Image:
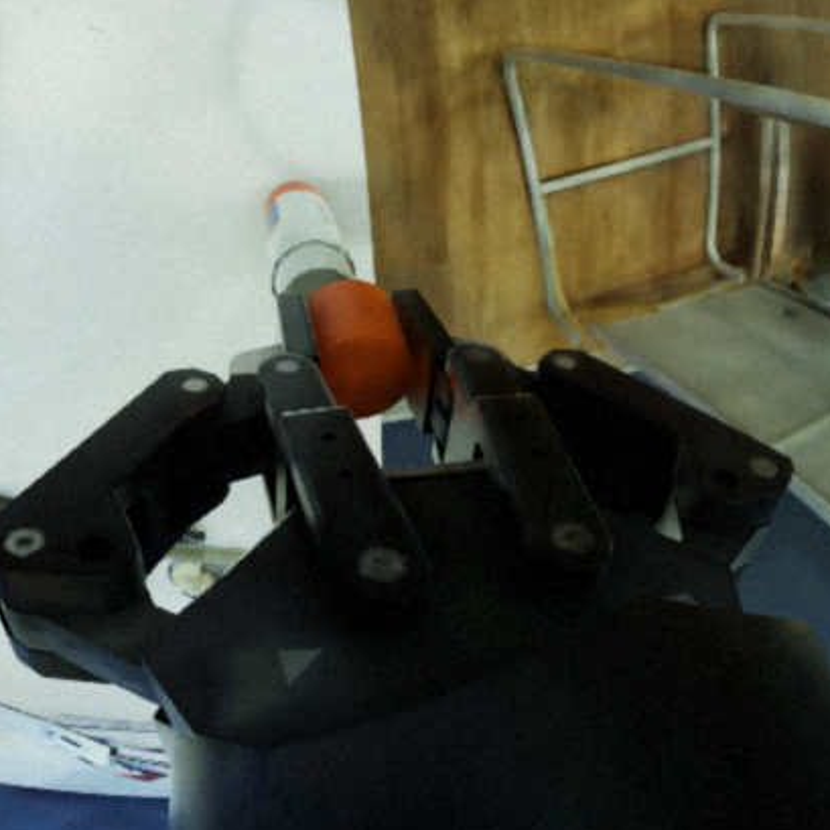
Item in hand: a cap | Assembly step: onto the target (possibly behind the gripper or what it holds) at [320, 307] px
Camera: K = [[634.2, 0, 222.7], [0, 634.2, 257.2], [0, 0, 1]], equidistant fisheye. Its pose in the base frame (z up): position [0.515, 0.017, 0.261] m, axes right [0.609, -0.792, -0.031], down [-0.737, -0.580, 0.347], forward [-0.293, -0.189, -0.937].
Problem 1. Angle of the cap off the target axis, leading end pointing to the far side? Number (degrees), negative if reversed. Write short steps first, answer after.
If it were straight, the cap would be seen about 28° from end-on
It's seen about 35° from end-on
Its rear end leans 35 - 28 = 7° to the far side, so its leading end points to the near side
So: -7
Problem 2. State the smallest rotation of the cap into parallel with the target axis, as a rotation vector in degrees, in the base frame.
[-5, 6, 0]
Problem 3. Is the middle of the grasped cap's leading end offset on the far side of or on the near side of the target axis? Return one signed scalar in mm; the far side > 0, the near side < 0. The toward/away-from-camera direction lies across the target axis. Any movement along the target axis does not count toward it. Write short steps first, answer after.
Leading end at [345, 322], target at [320, 307]
Gap along the axis ≈ 8.9 mm
Pushed straight on, it lands at [340, 308]
Its miss has a component of 7.0 px to the far side
Scale that way ≈ 3.16 px/mm
Offset = 7.0 / 3.16 = 2.2 mm
So: 2.2
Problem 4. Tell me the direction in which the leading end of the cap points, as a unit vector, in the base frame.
[0.10, 0.10, -0.99]
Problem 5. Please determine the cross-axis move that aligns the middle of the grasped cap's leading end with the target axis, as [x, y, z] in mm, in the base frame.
[-3.2, 4.8, 0.0]
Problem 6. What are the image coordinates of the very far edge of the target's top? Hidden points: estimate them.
[331, 342]
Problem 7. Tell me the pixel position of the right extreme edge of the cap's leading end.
[393, 308]
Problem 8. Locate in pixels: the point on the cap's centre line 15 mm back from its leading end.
[353, 355]
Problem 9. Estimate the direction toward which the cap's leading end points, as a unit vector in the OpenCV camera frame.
[0.01, -0.47, 0.88]
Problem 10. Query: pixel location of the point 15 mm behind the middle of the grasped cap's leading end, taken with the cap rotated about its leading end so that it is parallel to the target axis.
[353, 348]
